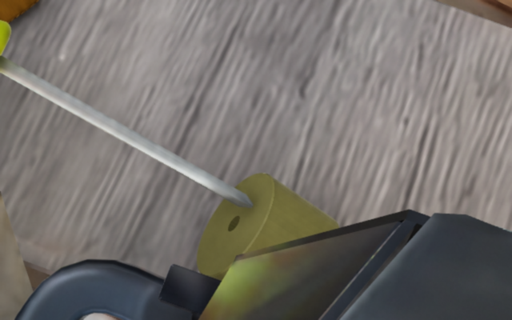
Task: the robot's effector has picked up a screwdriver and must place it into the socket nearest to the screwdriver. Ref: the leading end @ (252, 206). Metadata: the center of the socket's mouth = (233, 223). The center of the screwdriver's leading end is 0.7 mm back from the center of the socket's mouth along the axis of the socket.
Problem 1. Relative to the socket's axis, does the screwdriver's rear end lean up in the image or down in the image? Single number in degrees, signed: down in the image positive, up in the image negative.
4
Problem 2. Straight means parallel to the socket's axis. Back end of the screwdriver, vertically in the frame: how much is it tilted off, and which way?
4°, down
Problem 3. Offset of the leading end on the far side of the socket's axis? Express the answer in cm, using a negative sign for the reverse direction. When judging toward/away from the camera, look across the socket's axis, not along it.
-0.66
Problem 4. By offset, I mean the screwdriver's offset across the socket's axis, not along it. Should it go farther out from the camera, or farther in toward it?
Farther out from the camera, 6.6 mm.
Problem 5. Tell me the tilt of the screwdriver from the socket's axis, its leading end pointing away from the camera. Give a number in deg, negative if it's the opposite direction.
-6
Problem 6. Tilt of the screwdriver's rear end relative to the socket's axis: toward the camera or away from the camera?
away
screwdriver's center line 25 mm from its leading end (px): (189, 170)
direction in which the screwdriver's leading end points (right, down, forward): [0.83, 0.48, 0.28]
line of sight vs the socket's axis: 67 degrees
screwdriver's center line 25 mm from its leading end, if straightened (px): (194, 167)
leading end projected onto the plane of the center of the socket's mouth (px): (253, 207)
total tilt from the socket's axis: 8 degrees
